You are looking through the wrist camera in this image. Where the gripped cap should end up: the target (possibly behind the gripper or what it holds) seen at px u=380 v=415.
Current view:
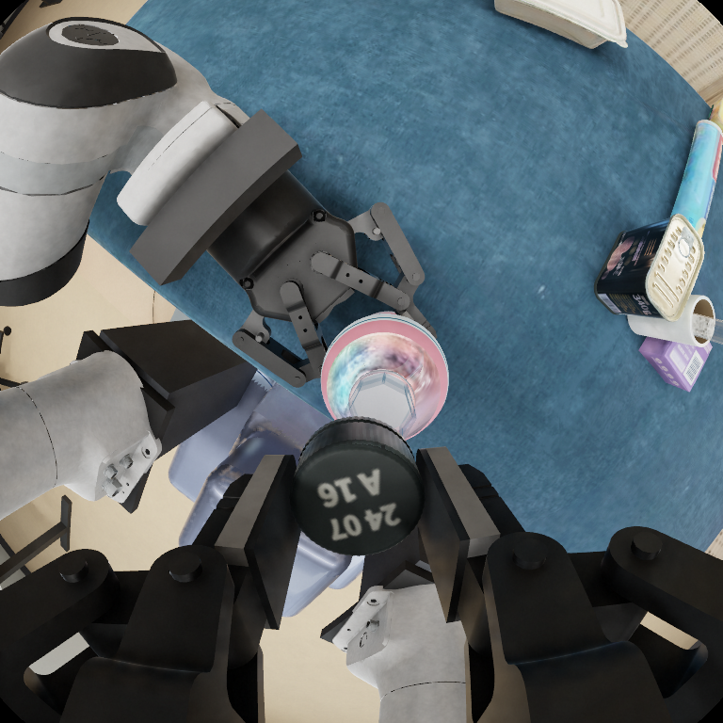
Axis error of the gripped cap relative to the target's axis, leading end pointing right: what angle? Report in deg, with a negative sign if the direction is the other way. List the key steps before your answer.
Leading end at [356, 471]
10 mm back along its center line: [357, 488]
If it were straight, that would be at [352, 490]
The difference has a component of 4.3 px right
At about 4.19 px/mm, that's 4.3 / 4.19 = 1.0 mm
Its rear end leans asin(1.0 / 10) = 6° that way, so its leading end points left
Answer: -6

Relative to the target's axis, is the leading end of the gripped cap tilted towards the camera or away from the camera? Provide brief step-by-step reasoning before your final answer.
If it were straight, the gripped cap would be seen about 29° from end-on
It's seen about 25° from end-on
Its rear end leans 29 - 25 = 4° towards the camera, so its leading end points away from the camera
Answer: away

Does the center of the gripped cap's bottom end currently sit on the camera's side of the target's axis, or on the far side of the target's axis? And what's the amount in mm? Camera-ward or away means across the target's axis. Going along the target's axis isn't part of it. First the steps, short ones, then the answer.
Leading end at [356, 471], target at [380, 415]
Gap along the axis ≈ 34.2 mm
Pushed straight on, it lands at [367, 427]
Its miss has a component of 14.1 px away from the camera
Scale that way ≈ 2.62 px/mm
Offset = 14.1 / 2.62 = 5.4 mm
Answer: far side, 5.4 mm

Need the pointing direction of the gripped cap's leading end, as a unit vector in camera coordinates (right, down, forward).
[-0.02, -0.10, 0.99]

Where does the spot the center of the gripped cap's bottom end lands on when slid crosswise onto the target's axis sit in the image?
[374, 456]
